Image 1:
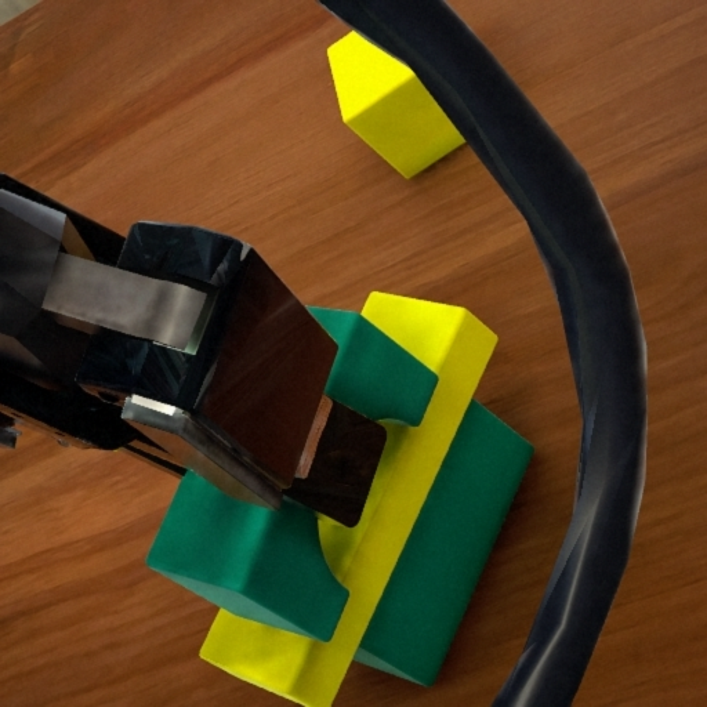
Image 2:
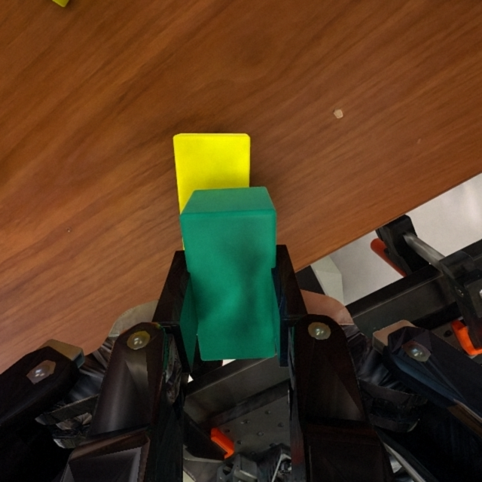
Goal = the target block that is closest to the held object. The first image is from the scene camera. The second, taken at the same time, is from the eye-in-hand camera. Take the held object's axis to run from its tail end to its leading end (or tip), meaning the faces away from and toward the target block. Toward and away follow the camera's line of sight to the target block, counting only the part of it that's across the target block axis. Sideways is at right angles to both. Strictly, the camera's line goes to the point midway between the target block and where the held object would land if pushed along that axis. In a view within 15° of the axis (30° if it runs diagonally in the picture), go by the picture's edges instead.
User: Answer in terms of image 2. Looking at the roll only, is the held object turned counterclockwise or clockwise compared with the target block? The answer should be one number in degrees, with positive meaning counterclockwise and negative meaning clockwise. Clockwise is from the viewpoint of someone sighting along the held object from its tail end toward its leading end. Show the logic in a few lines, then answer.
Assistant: Across its leading end, its midline runs from (201,256) to (266,253)
Matched to the target block, that would run from (201,255) to (266,255)
So it's rolled about 3° counterclockwise
Answer: 3
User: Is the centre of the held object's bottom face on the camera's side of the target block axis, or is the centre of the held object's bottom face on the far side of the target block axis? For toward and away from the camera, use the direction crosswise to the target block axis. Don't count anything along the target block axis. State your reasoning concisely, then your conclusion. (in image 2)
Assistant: Image 2: leading end at (234,255), target block at (215,243)
Image 1: leading end at (338,497), target block at (330,480)
Let g be the gap along the axis, d the offset away from image 2's camera, and s the offset to the right in image 2
s ≈ 8.6 mm
In image 2 it looks 3.8 mm out along the axis: 0.44 g + 0.9 d - 0.07 s = 3.8
In image 1 it looks -3.4 mm out along the axis: 0.72 g - 0.09 d - 0.69 s = -3.4
Solving: g = 3.9 mm, d = 3.0 mm
Answer: far side
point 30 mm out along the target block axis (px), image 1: (242,421)
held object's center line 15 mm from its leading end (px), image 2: (233,273)
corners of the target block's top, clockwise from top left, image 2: (171,134), (251,135), (246,321), (189,322)
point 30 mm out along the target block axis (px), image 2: (209,281)
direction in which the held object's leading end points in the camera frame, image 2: [-0.02, -0.42, 0.91]
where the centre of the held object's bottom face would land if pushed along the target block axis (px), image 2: (234,251)
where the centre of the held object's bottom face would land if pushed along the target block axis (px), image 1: (349,504)
